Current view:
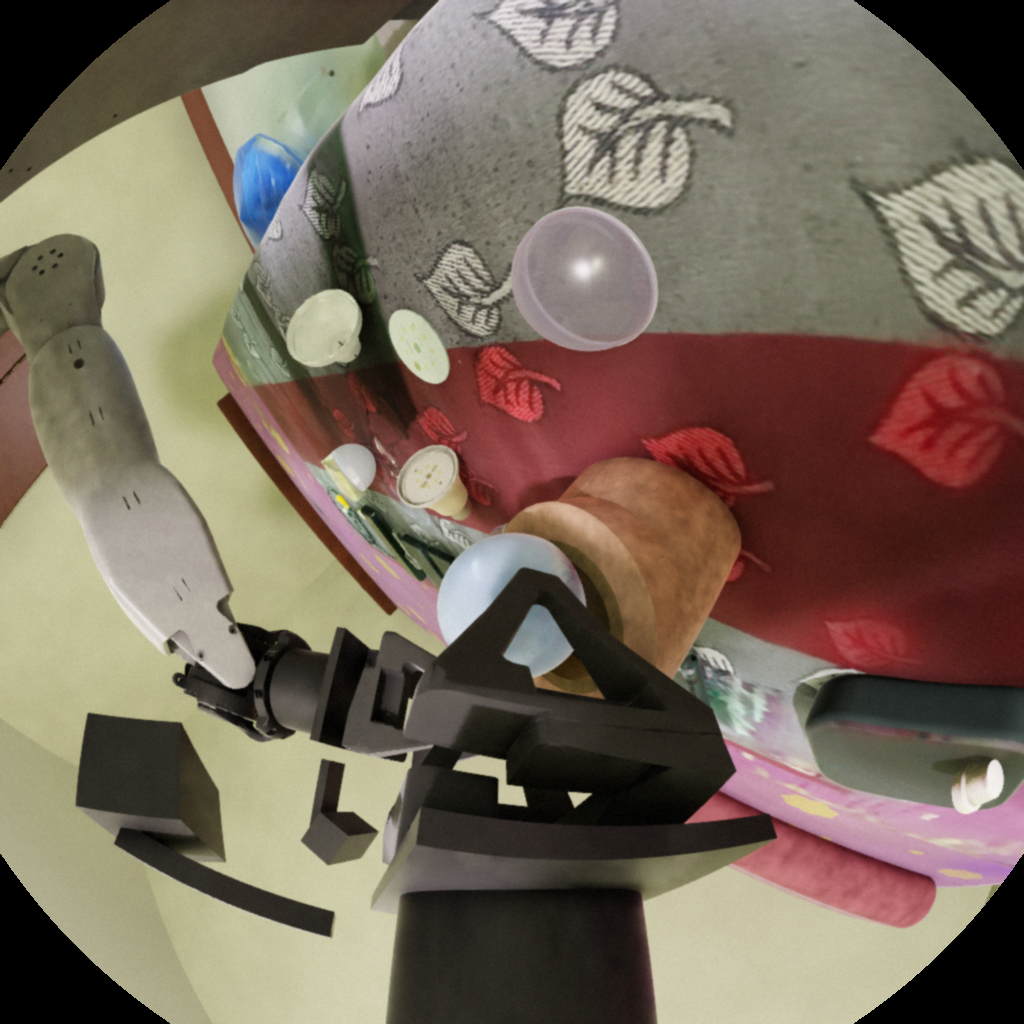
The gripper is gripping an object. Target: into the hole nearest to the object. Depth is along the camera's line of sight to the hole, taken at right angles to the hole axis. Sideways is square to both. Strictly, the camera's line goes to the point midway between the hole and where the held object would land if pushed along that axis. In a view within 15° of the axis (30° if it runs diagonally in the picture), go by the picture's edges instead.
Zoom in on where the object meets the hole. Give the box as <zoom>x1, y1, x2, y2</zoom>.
<zoom>380, 460, 670, 750</zoom>
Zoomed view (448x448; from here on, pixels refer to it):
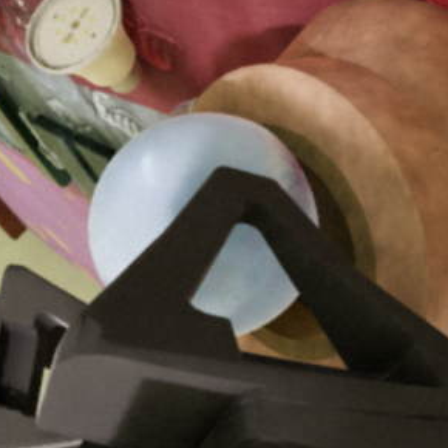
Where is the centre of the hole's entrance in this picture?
(275, 246)
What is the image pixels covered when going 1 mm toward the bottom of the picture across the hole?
3.3
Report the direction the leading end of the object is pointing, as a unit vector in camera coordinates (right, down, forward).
[0.73, -0.08, 0.68]
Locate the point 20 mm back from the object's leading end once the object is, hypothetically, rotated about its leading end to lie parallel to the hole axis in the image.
(177, 235)
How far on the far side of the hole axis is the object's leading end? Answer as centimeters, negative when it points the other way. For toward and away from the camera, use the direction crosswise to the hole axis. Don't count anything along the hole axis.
-0.86
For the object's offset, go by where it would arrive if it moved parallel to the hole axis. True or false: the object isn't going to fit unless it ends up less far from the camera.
False
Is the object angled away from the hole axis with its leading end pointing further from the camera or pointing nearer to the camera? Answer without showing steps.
further
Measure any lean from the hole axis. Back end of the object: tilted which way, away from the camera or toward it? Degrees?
Toward the camera, 6°
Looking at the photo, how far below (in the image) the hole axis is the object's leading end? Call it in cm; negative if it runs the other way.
-1.19
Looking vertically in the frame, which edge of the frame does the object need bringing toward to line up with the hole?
The bottom edge
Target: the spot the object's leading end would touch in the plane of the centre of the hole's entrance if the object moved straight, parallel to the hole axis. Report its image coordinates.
(279, 202)
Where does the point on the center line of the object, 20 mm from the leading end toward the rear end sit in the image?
(182, 233)
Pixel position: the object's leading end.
(237, 216)
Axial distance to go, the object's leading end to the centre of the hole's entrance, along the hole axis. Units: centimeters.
1.62 cm
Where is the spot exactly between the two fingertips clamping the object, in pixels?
(211, 259)
